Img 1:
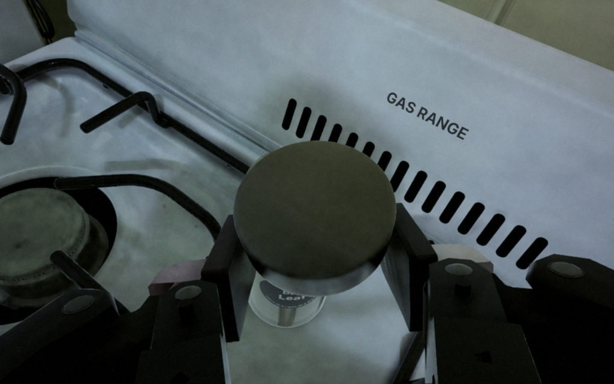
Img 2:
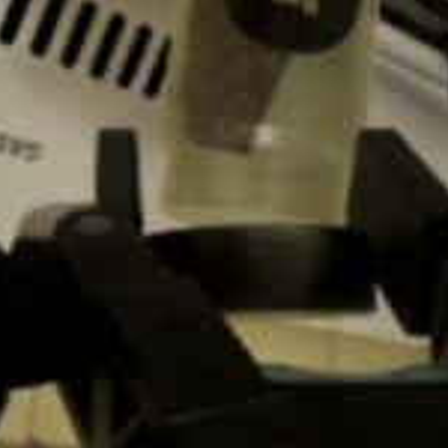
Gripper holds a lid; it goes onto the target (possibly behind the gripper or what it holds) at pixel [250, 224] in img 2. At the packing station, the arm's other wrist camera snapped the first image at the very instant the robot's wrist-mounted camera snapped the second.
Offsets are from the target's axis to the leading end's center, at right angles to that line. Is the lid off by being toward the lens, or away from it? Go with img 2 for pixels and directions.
Toward the lens, 19.2 mm.
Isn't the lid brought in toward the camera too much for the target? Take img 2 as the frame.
Yes
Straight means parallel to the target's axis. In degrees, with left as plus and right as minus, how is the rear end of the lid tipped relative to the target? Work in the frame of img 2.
-10°
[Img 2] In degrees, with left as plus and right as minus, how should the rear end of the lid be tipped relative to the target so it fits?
+10°
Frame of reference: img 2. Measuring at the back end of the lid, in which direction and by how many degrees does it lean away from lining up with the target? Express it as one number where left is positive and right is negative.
-10°
